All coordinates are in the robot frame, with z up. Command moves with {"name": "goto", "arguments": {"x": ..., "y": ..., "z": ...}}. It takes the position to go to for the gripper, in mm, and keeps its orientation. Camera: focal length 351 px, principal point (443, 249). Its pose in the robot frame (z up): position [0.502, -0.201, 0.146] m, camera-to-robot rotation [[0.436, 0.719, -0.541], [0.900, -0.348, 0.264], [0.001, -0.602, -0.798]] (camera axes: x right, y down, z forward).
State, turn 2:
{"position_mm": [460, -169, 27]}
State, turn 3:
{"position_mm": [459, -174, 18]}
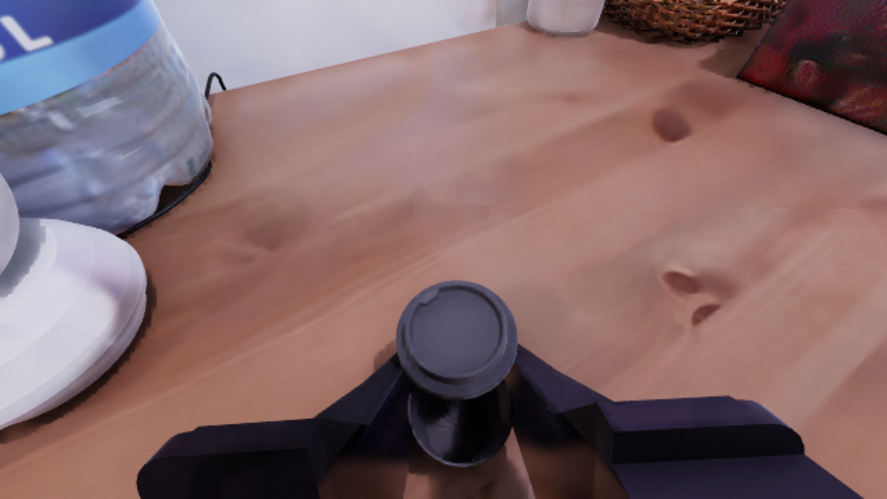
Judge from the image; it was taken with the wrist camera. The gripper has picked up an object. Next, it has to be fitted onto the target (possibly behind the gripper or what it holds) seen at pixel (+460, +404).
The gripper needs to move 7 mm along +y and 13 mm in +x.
{"name": "goto", "arguments": {"x": 472, "y": -167, "z": 18}}
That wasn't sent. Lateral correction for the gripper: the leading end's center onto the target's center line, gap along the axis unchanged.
{"name": "goto", "arguments": {"x": 476, "y": -181, "z": 18}}
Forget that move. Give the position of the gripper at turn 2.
[460, -169, 27]
